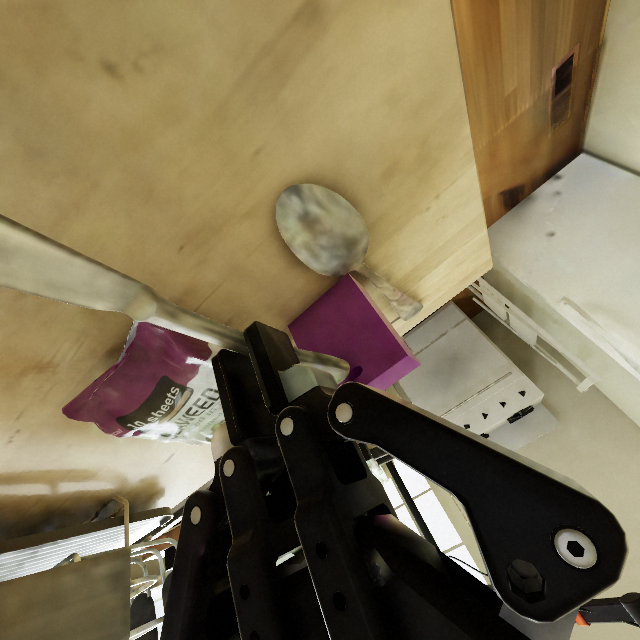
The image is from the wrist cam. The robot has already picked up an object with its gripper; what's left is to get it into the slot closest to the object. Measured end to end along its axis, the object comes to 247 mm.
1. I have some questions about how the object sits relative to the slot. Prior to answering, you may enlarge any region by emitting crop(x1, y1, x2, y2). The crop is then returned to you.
crop(310, 330, 410, 430)
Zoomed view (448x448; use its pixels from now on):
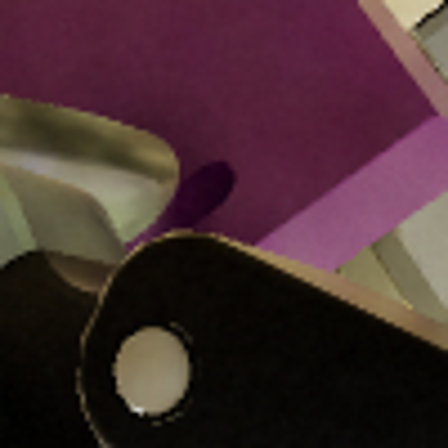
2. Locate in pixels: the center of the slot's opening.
[157, 225]
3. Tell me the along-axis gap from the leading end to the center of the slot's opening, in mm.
1
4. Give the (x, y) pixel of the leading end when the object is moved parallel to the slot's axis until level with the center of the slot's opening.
[145, 222]
